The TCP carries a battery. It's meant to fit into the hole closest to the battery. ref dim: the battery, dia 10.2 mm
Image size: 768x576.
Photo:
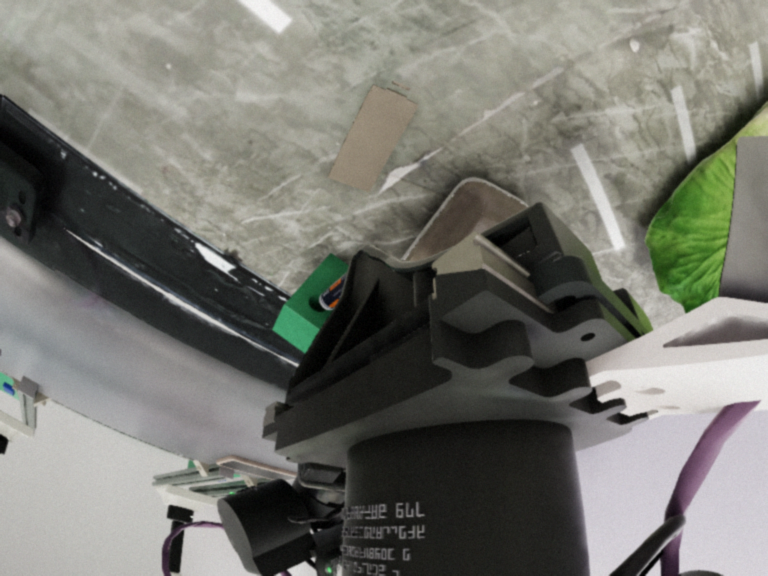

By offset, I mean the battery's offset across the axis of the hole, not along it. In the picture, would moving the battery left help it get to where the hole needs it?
Yes
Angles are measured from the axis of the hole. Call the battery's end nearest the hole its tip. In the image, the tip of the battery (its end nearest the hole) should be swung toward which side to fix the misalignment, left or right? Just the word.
right
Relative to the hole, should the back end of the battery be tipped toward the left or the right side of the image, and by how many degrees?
Toward the left side, 12 degrees
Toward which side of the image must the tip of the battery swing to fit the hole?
Right
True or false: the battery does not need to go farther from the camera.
True
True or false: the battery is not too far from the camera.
False
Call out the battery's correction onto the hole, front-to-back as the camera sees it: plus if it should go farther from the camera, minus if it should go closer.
-2.0 mm
